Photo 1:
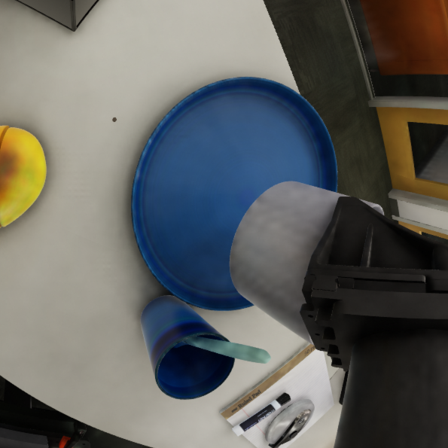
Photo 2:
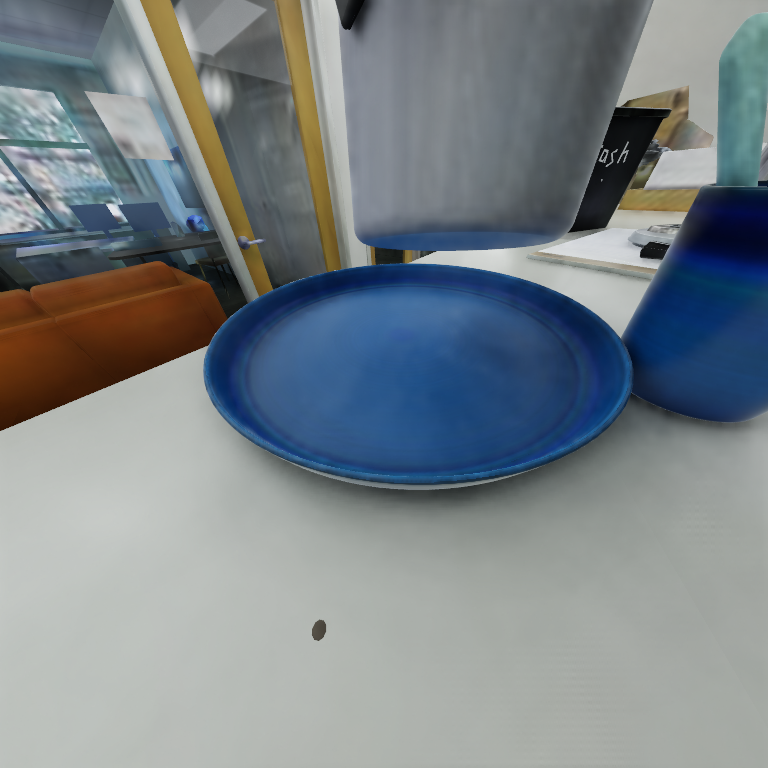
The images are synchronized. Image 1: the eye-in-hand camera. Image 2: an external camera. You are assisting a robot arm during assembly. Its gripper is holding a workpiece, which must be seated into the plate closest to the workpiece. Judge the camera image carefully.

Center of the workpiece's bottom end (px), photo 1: (273, 240)
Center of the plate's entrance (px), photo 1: (256, 201)
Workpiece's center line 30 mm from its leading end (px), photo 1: (300, 253)
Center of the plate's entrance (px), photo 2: (402, 311)
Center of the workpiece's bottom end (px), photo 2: (450, 244)
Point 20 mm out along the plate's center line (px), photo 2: (403, 281)
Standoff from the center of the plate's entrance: 38.3 mm
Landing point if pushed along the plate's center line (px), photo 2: (442, 307)
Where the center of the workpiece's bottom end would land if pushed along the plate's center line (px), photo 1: (251, 229)

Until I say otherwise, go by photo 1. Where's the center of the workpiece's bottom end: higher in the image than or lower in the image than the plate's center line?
Lower

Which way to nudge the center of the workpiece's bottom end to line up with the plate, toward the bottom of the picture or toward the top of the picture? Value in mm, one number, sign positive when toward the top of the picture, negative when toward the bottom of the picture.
27.8

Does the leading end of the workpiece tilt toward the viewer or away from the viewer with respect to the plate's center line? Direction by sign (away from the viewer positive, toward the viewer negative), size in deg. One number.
-15

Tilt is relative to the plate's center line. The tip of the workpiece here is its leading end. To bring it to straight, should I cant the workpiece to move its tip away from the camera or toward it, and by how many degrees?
Tip away from the camera, 15°
